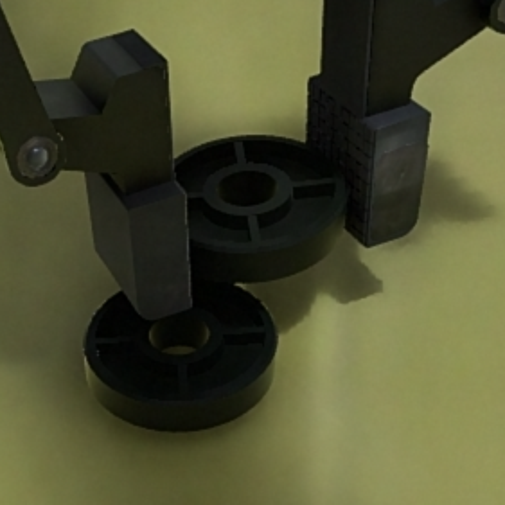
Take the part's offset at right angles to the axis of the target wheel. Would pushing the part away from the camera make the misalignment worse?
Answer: Yes
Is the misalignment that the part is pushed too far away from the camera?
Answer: Yes
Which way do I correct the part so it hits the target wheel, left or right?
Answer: left
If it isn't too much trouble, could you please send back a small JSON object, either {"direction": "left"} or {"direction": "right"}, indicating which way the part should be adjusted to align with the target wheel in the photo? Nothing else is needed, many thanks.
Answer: {"direction": "left"}
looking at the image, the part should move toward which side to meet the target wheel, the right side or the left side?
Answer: the left side
